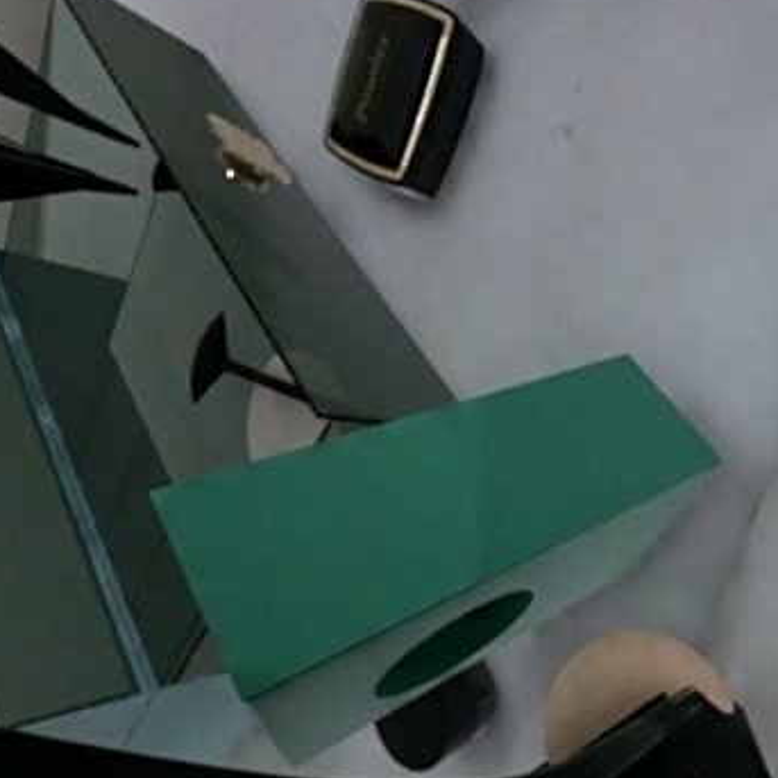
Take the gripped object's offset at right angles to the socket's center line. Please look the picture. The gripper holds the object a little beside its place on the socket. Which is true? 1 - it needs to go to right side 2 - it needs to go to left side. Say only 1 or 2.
2
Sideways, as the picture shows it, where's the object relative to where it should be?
Too far right
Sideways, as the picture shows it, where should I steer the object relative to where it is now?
Further left
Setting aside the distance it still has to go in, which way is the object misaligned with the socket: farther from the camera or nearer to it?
Nearer
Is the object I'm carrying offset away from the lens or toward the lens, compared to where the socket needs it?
It's offset toward the lens.
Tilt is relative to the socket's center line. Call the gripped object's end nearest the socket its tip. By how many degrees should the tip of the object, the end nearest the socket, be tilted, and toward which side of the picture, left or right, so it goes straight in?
2° to the left
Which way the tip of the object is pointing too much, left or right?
It points too much to the right.
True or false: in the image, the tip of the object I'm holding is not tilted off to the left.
True
